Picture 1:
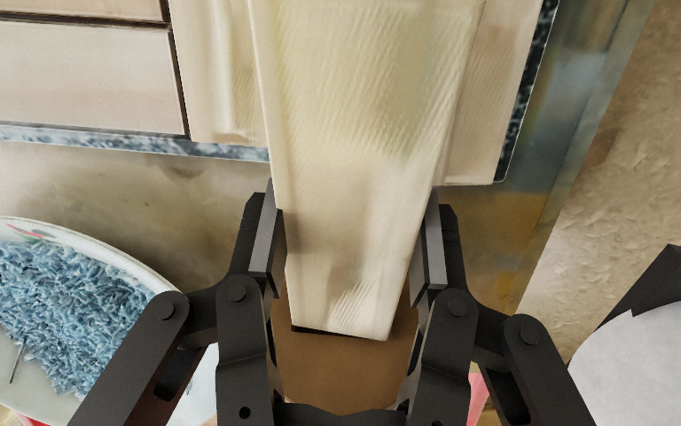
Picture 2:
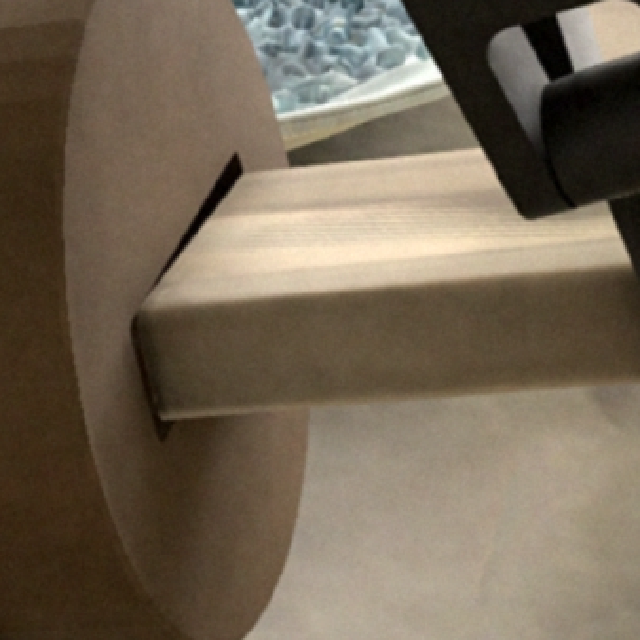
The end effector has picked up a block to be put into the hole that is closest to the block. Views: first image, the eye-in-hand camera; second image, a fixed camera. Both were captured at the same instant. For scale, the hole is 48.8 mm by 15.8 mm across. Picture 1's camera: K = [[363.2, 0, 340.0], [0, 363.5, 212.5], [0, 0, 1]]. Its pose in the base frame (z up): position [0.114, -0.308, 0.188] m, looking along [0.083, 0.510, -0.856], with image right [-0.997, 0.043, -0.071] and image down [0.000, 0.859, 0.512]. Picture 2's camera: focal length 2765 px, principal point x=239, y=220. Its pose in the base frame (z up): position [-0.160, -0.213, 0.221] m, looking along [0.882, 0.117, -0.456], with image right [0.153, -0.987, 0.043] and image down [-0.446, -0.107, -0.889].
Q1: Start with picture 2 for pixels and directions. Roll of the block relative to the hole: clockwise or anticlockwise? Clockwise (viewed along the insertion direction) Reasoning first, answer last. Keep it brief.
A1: Across its leading end, its midline runs from x=191, y=236 to x=215, y=343
Matched to the hole, that would run from x=190, y=238 to x=216, y=341
So it's rolled about 5° clockwise
Answer: Clockwise

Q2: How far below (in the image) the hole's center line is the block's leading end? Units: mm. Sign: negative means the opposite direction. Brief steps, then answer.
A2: Leading end at x=203, y=290, hole at x=200, y=289
Gap along the axis ≈ 0.2 mm
Pushed straight in, it lands at x=202, y=290
Its miss has a component of 0.5 px toward the bottom of the picture
Scale that way ≈ 8.31 px/mm
Offset = 0.5 / 8.31 = 0.1 mm
Answer: 0.1

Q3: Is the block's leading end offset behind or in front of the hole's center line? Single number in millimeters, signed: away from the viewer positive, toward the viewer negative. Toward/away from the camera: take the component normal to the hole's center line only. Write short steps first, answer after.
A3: Picture 2: leading end at x=203, y=290, hole at x=200, y=289
Picture 1: leading end at x=341, y=320, hole at x=341, y=321
Let g be the gap along the axis, d the offset away from picture 2's camera, and s the offset downward in picture 2
s ≈ 0.1 mm
In picture 2 it looks 0.3 mm out along the axis: 0.94 g + 0.34 d = 0.3
In picture 1 it looks -0.5 mm across the axis (right is positive): -0.9 d + 0.43 s = -0.5
Solving: g = 0.1 mm, d = 0.6 mm
Answer: 0.6

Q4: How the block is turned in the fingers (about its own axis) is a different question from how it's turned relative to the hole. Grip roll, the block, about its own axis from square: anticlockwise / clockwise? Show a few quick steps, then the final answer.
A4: Across its leading end, its midline runs from x=191, y=236 to x=215, y=343
Square in the fingers, that would run from x=190, y=238 to x=217, y=340
So it's rolled about 6° clockwise
Answer: Clockwise

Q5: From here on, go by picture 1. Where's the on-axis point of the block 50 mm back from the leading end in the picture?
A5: x=345, y=260

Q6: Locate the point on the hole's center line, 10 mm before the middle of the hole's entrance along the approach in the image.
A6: x=342, y=311

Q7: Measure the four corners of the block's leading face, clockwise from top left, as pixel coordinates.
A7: x=298, y=300, x=389, y=315, x=387, y=342, x=291, y=325

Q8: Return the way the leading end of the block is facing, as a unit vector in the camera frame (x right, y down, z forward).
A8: [-0.03, 0.69, 0.73]

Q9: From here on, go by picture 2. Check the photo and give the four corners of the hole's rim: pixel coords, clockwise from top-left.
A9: x=237, y=146, x=264, y=257, x=160, y=449, x=127, y=326

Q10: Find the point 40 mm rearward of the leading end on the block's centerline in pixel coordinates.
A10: x=528, y=259

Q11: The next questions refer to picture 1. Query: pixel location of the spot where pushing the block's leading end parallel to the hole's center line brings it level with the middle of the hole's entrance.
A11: x=341, y=320
